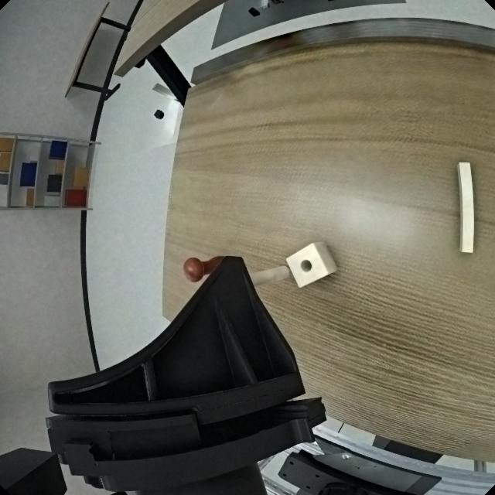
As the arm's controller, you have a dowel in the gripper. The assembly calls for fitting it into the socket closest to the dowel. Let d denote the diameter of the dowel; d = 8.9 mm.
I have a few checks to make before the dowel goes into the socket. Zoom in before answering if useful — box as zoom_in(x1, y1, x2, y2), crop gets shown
zoom_in(240, 220, 340, 320)
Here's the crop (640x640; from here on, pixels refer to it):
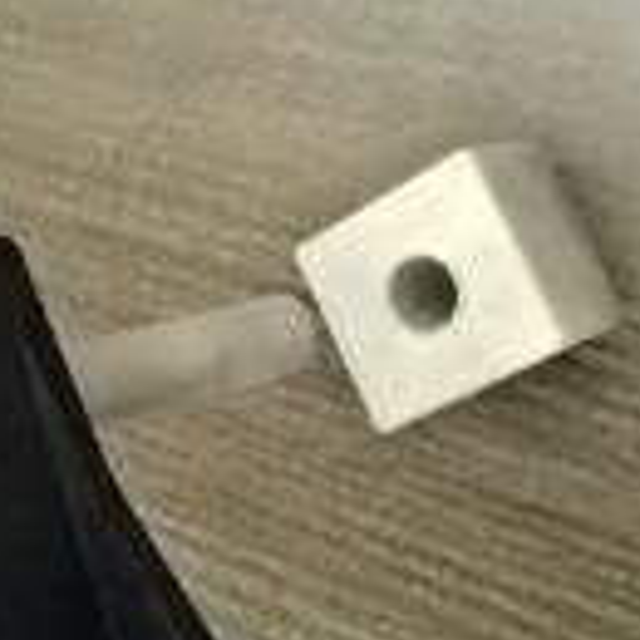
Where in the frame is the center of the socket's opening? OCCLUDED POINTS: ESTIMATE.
(421, 295)
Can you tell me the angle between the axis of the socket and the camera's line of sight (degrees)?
25
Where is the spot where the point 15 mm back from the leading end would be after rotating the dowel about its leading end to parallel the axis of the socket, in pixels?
(215, 352)
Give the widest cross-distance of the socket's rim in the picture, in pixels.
78
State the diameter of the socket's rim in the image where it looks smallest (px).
70
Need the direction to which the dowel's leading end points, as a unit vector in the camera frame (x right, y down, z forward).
[0.79, -0.12, 0.60]
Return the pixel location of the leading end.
(287, 332)
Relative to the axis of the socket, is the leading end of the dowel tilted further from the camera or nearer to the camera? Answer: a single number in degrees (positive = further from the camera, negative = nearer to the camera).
-15
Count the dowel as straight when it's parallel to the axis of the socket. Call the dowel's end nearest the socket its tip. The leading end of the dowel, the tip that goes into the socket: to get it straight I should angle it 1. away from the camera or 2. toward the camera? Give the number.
1
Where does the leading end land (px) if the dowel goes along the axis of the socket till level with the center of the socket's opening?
(420, 294)
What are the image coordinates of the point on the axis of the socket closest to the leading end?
(288, 333)
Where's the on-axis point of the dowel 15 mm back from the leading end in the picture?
(188, 358)
